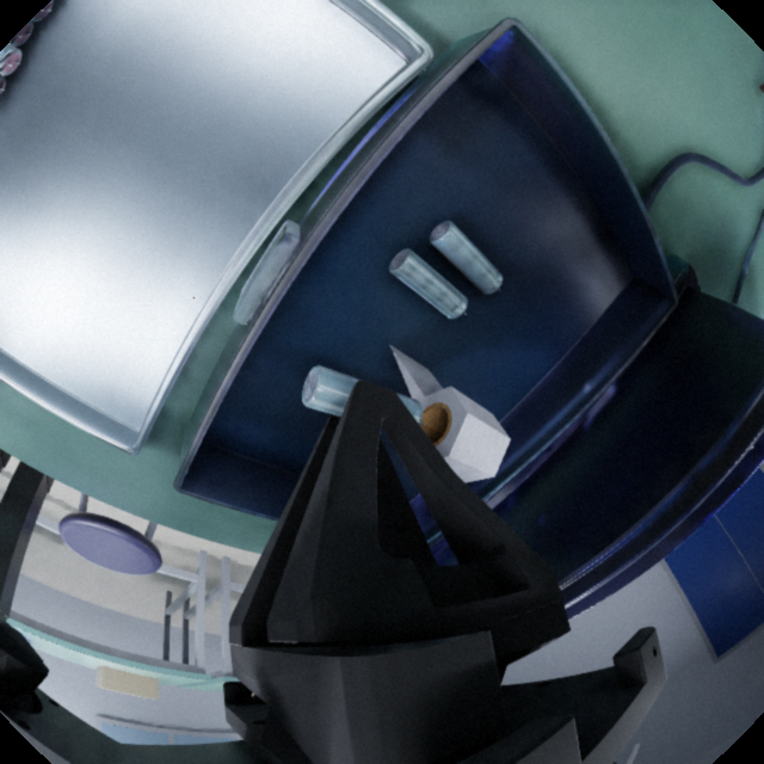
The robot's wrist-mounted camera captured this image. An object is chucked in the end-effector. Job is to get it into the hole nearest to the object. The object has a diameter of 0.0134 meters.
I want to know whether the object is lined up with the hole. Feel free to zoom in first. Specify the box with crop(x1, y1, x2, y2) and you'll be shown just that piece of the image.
crop(300, 310, 490, 500)
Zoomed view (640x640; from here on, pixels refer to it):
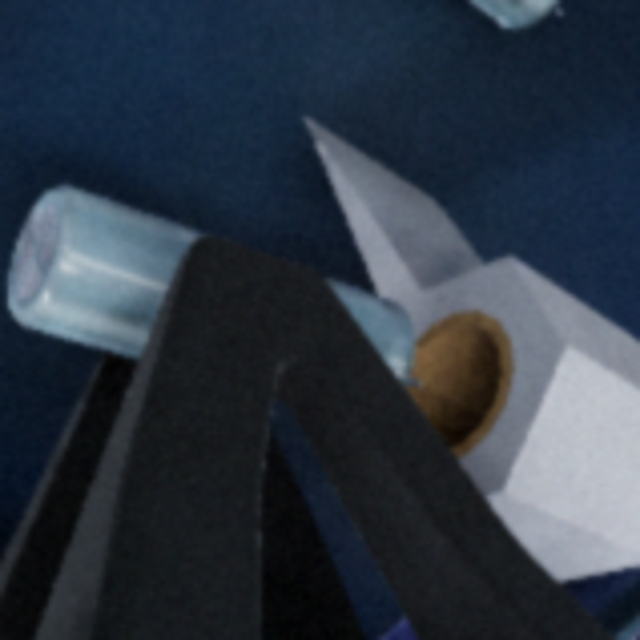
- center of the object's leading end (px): [409, 371]
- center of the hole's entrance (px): [448, 387]
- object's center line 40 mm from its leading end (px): [80, 266]
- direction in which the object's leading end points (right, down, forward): [0.82, 0.30, 0.48]
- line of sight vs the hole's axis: 47.6°
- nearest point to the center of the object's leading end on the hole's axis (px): [421, 373]
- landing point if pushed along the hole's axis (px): [436, 385]
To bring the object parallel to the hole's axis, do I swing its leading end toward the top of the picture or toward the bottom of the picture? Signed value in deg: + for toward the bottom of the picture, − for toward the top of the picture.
+8.0
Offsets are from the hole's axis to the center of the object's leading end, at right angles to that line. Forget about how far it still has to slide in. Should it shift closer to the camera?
Yes
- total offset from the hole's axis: 2.0 mm
